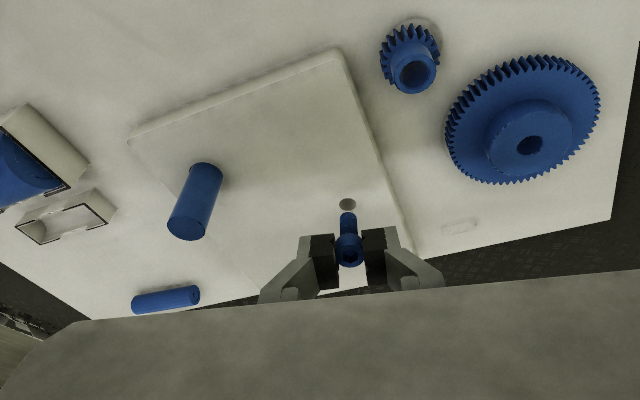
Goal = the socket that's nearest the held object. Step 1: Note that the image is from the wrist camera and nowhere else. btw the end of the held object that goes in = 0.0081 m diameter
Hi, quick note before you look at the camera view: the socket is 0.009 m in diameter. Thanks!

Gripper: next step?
Swing the held object's tail end 12° further from the camera, pivoting on its leading end. Shift the held object 7.0 mm further from the camera. Then push it straight in.

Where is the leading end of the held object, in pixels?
[348, 218]

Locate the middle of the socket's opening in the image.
[347, 204]

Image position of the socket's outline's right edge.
[356, 204]

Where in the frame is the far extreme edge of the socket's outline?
[347, 210]

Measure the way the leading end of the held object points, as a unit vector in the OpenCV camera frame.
[0.04, -0.52, 0.85]

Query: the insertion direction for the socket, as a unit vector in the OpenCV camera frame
[0.03, -0.69, 0.73]

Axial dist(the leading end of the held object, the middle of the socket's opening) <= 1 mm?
no

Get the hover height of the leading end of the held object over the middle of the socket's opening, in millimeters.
16.5

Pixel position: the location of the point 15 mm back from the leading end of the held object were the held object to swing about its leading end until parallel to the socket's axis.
[349, 242]

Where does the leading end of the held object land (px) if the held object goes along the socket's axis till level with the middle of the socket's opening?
[347, 194]

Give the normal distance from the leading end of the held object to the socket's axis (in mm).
7.0
